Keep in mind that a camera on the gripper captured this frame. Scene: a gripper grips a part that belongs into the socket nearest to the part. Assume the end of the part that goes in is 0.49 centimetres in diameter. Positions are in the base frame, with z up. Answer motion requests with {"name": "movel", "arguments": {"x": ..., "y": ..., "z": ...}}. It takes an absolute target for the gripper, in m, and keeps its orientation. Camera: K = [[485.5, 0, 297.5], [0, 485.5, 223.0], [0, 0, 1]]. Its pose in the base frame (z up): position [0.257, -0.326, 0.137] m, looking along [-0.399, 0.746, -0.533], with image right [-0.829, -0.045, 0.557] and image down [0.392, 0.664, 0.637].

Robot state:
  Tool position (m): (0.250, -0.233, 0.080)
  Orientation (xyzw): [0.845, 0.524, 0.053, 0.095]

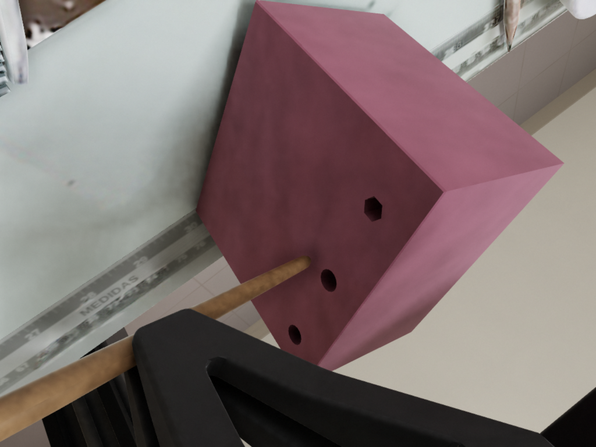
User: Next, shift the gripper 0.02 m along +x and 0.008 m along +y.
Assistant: {"name": "movel", "arguments": {"x": 0.270, "y": -0.225, "z": 0.080}}
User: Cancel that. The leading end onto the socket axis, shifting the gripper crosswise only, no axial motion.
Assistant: {"name": "movel", "arguments": {"x": 0.250, "y": -0.232, "z": 0.089}}
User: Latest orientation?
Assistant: [0.845, 0.524, 0.053, 0.095]
